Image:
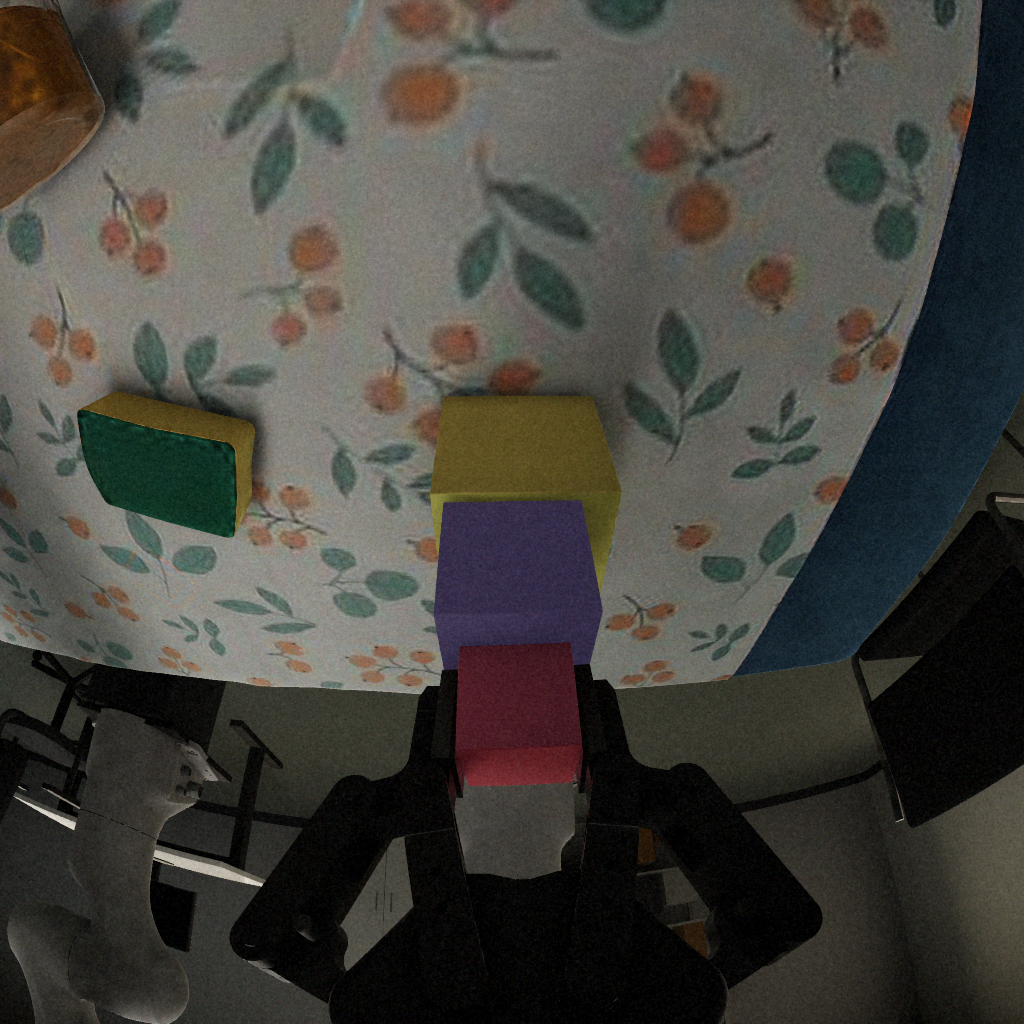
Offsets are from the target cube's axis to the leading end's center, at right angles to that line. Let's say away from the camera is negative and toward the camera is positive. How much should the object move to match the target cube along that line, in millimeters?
+4 mm

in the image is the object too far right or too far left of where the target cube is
too far left

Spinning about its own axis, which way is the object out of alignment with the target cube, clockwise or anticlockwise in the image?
It's out anticlockwise.

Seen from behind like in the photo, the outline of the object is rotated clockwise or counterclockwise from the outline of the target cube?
counterclockwise

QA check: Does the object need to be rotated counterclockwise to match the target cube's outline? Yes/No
No
